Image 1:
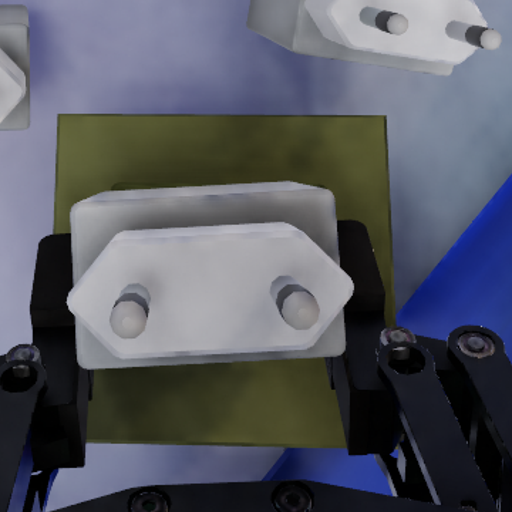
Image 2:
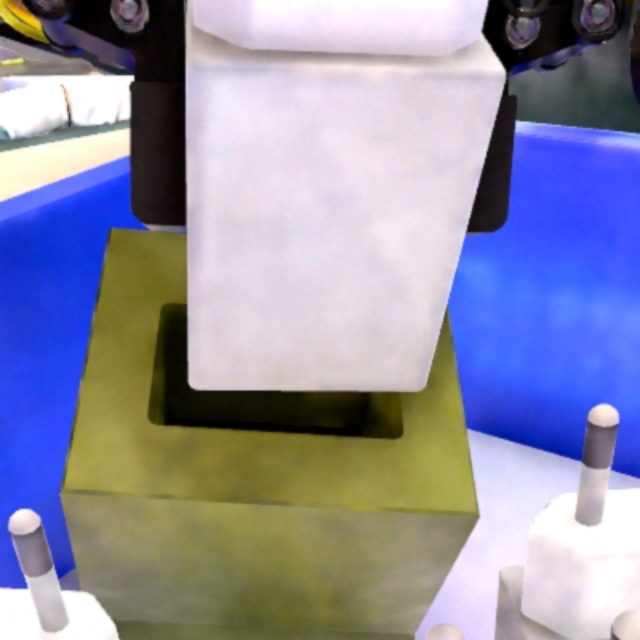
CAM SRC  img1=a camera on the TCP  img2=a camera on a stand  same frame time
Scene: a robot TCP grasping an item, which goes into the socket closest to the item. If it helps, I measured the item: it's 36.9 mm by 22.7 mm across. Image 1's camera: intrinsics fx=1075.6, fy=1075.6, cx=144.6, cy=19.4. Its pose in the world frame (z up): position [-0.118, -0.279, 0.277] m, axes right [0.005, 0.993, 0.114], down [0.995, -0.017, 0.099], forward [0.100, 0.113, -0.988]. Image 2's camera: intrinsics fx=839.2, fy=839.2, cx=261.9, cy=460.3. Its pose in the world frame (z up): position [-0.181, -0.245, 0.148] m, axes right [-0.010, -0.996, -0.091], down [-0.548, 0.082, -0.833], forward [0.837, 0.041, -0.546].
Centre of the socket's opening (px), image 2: [277, 367]
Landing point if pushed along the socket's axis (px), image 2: [297, 373]
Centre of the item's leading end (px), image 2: [302, 347]
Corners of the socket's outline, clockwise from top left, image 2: [161, 302], [392, 318], [404, 440], [146, 424]
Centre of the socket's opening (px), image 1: [219, 256]
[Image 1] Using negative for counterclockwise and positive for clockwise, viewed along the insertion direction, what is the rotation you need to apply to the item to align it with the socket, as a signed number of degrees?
+4°
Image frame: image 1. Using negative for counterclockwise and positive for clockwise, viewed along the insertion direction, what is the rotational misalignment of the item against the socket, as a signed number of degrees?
-4°
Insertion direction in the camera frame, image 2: [-0.08, 0.57, 0.82]
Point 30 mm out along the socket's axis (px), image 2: [296, 226]
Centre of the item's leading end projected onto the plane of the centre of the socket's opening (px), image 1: [200, 251]
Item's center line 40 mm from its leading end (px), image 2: [330, 102]
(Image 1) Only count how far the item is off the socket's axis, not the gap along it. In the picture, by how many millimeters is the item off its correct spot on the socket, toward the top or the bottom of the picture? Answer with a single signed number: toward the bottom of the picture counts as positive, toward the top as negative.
-1 mm
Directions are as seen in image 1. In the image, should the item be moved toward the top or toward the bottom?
Bottom
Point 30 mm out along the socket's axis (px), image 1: [221, 244]
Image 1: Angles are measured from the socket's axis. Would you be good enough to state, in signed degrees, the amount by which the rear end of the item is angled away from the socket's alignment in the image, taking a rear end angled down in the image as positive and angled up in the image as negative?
+9°
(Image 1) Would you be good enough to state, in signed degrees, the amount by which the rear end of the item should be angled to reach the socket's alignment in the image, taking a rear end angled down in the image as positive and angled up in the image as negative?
-9°
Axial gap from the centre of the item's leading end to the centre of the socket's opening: 6 mm
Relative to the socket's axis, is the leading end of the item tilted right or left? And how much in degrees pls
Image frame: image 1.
Left, 1°
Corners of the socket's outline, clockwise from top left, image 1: [110, 182], [328, 184], [333, 334], [106, 330]
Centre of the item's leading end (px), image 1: [200, 249]
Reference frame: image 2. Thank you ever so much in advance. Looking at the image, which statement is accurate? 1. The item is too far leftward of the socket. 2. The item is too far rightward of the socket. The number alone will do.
2
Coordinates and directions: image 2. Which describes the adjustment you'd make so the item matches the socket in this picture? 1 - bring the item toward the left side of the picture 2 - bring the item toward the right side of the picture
1
